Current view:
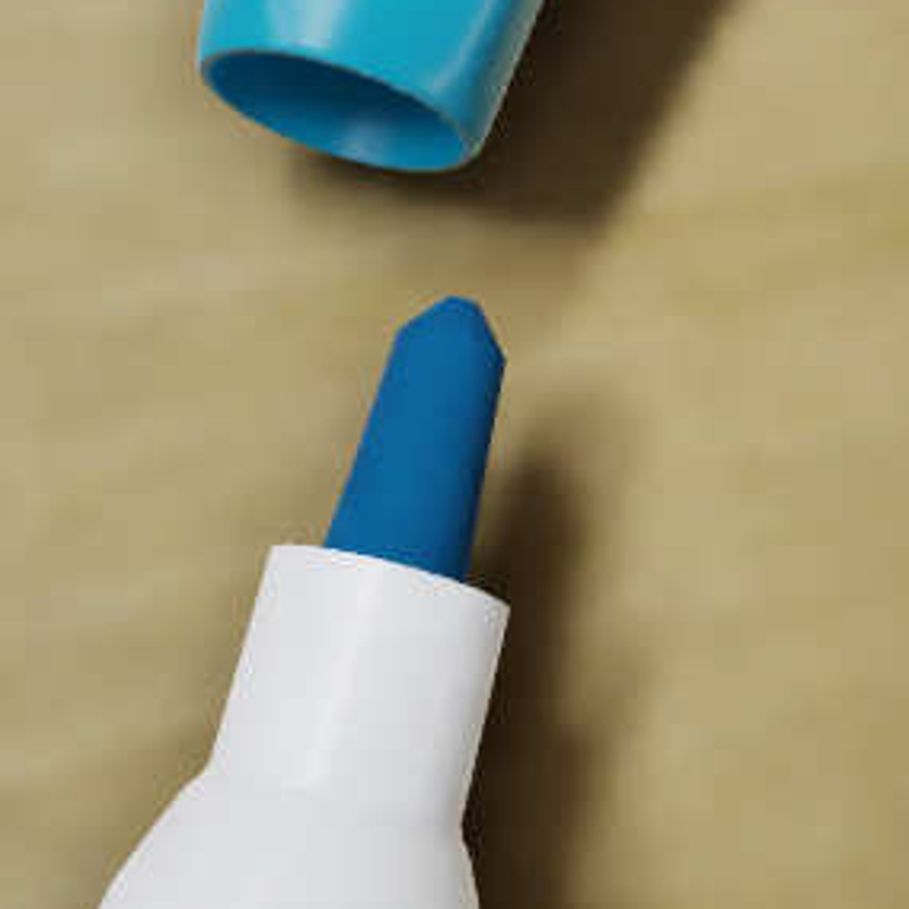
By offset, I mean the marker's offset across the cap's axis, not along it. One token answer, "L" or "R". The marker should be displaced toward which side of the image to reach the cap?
L
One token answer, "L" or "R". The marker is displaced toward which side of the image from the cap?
R
